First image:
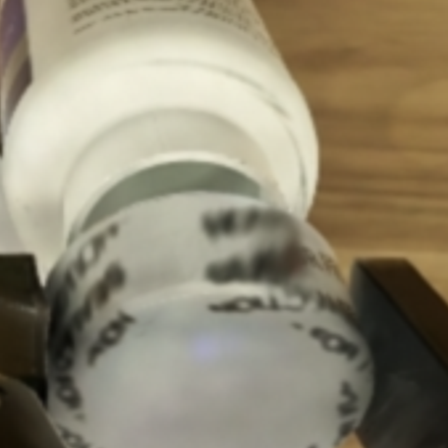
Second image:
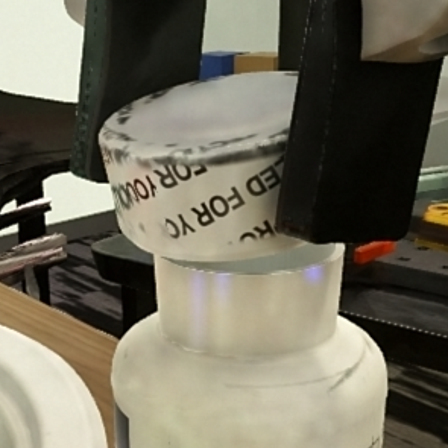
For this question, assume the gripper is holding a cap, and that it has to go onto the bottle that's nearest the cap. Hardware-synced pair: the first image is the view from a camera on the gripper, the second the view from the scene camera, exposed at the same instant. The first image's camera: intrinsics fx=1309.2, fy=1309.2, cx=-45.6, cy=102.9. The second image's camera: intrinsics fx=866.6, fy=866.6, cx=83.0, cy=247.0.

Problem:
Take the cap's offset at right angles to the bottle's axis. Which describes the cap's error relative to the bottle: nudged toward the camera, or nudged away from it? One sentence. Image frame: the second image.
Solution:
It's nudged toward the camera.

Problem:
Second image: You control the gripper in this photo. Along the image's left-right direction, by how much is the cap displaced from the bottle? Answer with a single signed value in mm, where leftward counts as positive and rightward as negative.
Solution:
+2 mm

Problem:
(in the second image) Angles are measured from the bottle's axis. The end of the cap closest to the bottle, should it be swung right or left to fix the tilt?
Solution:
It should be swung left.

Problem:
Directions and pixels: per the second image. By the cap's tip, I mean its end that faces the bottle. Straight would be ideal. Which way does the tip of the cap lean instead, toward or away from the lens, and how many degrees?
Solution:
Away from the lens, 9.2°

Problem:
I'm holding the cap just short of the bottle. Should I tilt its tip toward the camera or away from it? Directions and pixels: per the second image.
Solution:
Toward the camera.

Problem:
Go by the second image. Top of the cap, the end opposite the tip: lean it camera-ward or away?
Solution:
Away
